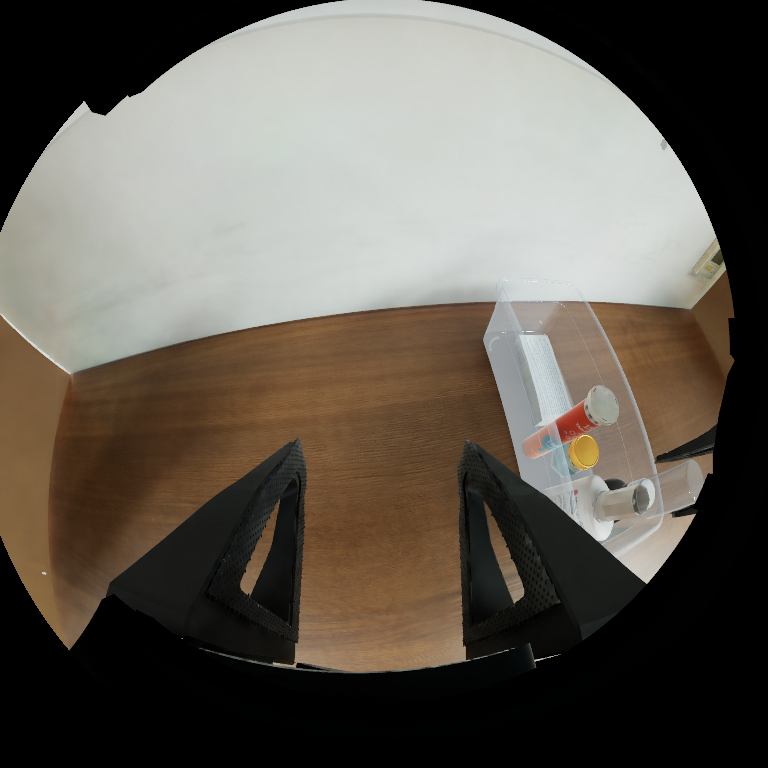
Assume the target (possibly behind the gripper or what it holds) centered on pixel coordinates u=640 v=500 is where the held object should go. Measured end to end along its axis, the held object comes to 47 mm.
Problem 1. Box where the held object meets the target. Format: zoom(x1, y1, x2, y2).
zoom(620, 480, 720, 580)
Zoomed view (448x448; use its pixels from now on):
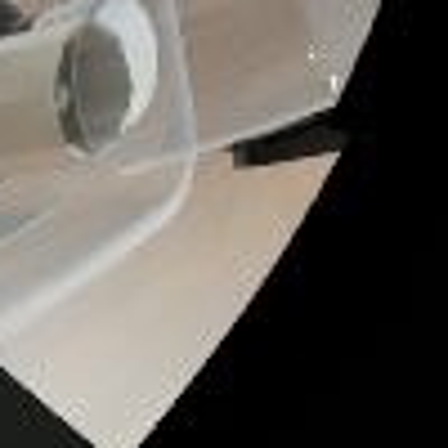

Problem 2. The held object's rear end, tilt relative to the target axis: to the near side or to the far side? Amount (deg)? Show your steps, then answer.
If it were straight, the held object would be seen about 52° from end-on
It's seen about 56° from end-on
Its rear end leans 56 - 52 = 4° to the far side, so its leading end points to the near side
Answer: 4° to the far side

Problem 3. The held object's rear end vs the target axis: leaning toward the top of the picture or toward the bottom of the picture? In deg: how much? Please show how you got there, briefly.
Leading end at [123, 84]
30 mm back along its center line: [258, 33]
If it were straight, that would be at [256, 51]
The difference has a component of 17.2 px toward the top of the picture
At about 6.41 px/mm, that's 17.2 / 6.41 = 2.7 mm
Its rear end leans asin(2.7 / 30) = 5° that way, so its leading end points toward the bottom of the picture
Answer: 5° up

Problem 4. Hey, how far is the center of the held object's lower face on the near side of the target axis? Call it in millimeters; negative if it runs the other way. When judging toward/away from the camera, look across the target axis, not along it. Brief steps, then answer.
Leading end at [123, 84], target at [92, 90]
Gap along the axis ≈ 5.7 mm
Pushed straight on, it lands at [100, 89]
Its miss has a component of 8.2 px to the far side
Scale that way ≈ 3.35 px/mm
Offset = 8.2 / 3.35 = 2.4 mm
Answer: -2.4

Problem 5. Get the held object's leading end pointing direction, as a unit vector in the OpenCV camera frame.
[-0.08, 0.51, 0.85]
